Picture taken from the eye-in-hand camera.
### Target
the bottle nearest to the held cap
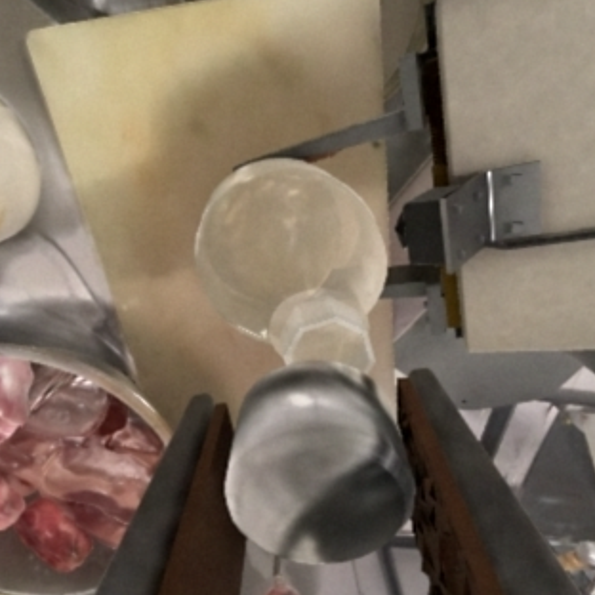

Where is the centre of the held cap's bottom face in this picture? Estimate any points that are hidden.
(315, 426)
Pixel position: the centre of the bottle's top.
(330, 360)
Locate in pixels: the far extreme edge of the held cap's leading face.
(331, 480)
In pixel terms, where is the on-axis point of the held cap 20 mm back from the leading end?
(319, 511)
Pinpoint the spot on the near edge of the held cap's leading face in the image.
(296, 361)
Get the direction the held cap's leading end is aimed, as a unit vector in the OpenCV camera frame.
[0.05, -0.49, 0.87]
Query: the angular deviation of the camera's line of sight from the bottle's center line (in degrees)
28.9°
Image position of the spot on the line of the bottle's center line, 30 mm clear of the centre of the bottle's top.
(351, 427)
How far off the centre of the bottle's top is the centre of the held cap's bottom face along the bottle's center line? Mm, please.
34.9 mm
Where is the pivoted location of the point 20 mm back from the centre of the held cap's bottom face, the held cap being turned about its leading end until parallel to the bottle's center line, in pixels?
(330, 504)
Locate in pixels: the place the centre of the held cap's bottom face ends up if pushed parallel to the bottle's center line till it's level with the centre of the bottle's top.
(299, 347)
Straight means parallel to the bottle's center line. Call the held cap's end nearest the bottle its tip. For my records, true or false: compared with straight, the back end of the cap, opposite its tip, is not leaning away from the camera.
False
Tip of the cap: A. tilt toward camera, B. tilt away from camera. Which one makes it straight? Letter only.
B
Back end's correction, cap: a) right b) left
a
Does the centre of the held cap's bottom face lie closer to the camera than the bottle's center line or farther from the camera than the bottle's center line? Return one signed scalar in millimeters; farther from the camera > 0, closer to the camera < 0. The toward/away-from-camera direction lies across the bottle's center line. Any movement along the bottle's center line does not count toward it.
-6.0
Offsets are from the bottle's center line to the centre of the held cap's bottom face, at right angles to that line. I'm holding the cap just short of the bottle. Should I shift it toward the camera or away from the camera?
I should shift it away from the camera.
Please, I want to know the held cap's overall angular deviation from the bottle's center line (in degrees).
6.5°
